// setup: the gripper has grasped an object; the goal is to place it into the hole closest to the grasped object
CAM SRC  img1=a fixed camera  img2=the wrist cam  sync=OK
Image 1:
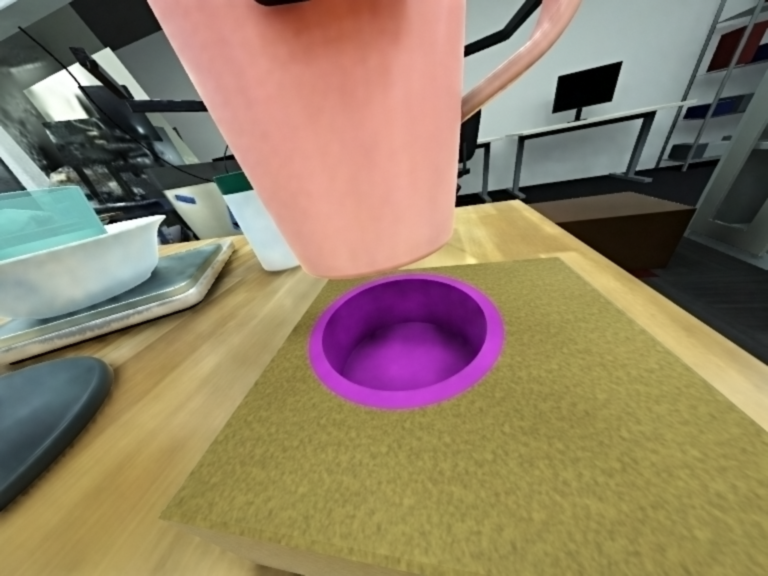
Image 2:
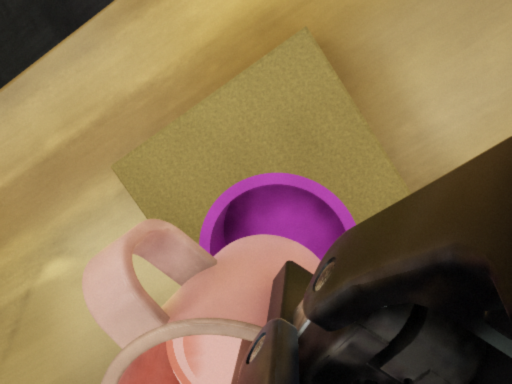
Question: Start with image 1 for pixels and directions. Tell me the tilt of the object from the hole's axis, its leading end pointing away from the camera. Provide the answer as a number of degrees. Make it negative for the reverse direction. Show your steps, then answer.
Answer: If it were straight, the object would be seen about 69° from end-on
It's seen about 75° from end-on
Its back end leans 75 - 69 = 6° away from the camera, so its leading end points toward the camera
Answer: -6
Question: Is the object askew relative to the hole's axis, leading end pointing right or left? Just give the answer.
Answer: right
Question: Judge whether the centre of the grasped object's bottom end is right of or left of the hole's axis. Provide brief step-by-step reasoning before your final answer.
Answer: Leading end at (377, 248), hole at (400, 318)
Gap along the axis ≈ 26.4 mm
Pushed straight in, it lands at (389, 312)
Its miss has a component of 9.2 px left
Scale that way ≈ 2.67 px/mm
Offset = 9.2 / 2.67 = 3.4 mm
Answer: left
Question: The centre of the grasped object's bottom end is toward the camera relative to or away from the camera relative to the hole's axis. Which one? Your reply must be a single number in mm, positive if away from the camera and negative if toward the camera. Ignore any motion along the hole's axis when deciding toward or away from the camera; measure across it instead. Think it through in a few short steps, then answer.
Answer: Image 1: leading end at (377, 248), hole at (400, 318)
Image 2: leading end at (269, 292), hole at (278, 253)
Let g be the gap along the axis, d the offset away from image 1's camera, and s the offset to the right in image 1
s ≈ -3.4 mm
In image 1 it looks 23.3 mm out along the axis: 0.78 g + 0.63 d + 0.02 s = 23.3
In image 2 it looks 14.7 mm out along the axis: 0.36 g + 0.83 d - 0.43 s = 14.7
Solving: g = 26.3 mm, d = 4.5 mm
Answer: 4.5
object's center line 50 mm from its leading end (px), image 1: (326, 40)
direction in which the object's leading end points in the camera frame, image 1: [0.22, 0.88, 0.43]
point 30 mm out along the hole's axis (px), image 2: (269, 282)
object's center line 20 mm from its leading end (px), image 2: (259, 324)
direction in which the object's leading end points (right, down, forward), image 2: [0.18, -0.31, 0.93]
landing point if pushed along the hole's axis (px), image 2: (276, 265)
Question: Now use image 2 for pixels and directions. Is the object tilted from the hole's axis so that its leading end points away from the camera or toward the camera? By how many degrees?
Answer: toward, 6°
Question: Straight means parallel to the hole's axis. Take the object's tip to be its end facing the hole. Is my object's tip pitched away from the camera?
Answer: No.
